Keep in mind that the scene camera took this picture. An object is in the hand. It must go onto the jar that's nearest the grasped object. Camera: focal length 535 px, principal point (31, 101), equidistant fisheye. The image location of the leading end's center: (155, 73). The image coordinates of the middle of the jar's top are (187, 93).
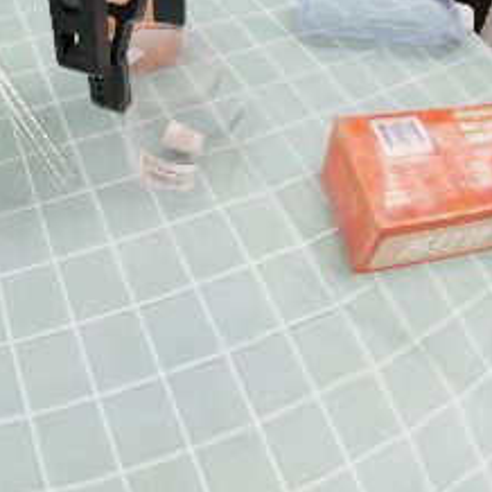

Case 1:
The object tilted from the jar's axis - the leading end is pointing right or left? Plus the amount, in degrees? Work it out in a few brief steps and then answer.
Leading end at (155, 73)
10 mm back along its center line: (155, 61)
If it were straight, that would be at (155, 61)
The difference has a component of 0.1 px left
At about 1.59 px/mm, that's 0.1 / 1.59 = 0.1 mm
Its rear end leans asin(0.1 / 10) = 1° that way, so its leading end points right
=> Right, 1°
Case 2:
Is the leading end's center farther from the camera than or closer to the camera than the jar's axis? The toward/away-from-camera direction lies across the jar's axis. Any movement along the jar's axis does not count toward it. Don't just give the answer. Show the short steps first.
Leading end at (155, 73), jar at (187, 93)
Gap along the axis ≈ 10.4 mm
Pushed straight on, it lands at (155, 85)
Its miss has a component of 6.6 px farther from the camera
Scale that way ≈ 1.06 px/mm
Offset = 6.6 / 1.06 = 6.2 mm
=> Farther
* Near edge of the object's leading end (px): (152, 120)
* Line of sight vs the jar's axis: 47°
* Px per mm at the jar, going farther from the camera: 1.1
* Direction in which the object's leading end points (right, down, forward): [0.16, 0.71, 0.68]
